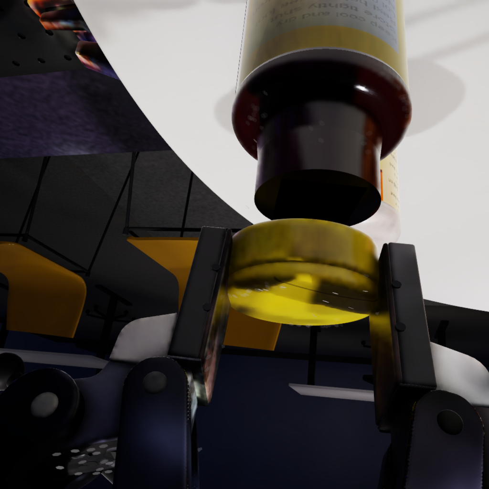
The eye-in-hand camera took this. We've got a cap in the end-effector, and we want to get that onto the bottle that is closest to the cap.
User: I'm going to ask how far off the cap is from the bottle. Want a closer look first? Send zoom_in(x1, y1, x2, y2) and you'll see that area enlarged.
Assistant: zoom_in(200, 60, 480, 340)
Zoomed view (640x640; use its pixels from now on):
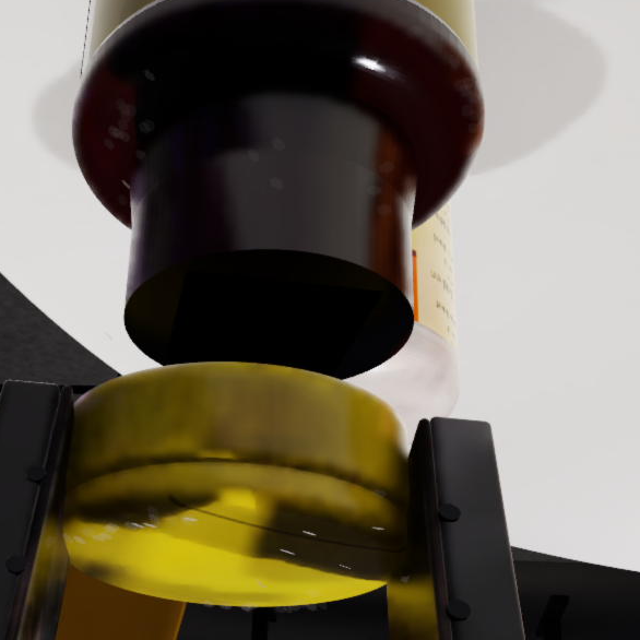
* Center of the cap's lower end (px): [232, 441]
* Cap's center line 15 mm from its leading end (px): [227, 563]
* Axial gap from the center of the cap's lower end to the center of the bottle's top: 10.8 mm
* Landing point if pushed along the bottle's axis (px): [235, 359]
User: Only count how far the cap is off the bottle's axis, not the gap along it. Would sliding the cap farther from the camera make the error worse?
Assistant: Yes
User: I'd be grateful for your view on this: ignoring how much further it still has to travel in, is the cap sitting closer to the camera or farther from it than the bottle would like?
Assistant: farther
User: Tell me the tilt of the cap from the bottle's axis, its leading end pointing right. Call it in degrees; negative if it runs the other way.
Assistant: 0
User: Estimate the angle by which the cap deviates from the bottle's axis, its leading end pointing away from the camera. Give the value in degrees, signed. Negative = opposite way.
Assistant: 1
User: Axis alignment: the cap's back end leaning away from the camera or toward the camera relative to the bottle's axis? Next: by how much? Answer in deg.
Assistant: Toward, 1°
